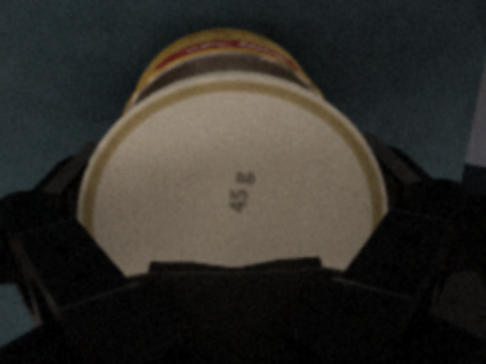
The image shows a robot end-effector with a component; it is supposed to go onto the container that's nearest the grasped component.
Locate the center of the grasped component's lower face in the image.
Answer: (232, 219)
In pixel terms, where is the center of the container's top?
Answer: (227, 160)
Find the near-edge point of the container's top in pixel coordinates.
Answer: (217, 48)
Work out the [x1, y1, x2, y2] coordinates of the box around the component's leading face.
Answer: [86, 71, 377, 339]
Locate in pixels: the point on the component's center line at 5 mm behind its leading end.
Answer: (233, 226)
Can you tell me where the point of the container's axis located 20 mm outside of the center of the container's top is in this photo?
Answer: (230, 191)
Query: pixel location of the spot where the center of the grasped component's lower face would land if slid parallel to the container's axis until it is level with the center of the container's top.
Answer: (227, 161)
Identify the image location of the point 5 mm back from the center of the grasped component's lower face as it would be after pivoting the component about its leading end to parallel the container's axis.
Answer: (233, 229)
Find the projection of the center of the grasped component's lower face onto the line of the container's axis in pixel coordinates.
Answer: (232, 218)
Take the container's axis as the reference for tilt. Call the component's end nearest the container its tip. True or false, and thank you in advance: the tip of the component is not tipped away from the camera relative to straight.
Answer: False
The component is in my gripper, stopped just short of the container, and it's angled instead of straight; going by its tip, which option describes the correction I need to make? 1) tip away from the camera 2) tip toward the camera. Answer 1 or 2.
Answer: 2
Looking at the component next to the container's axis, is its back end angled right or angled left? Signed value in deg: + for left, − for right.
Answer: 1
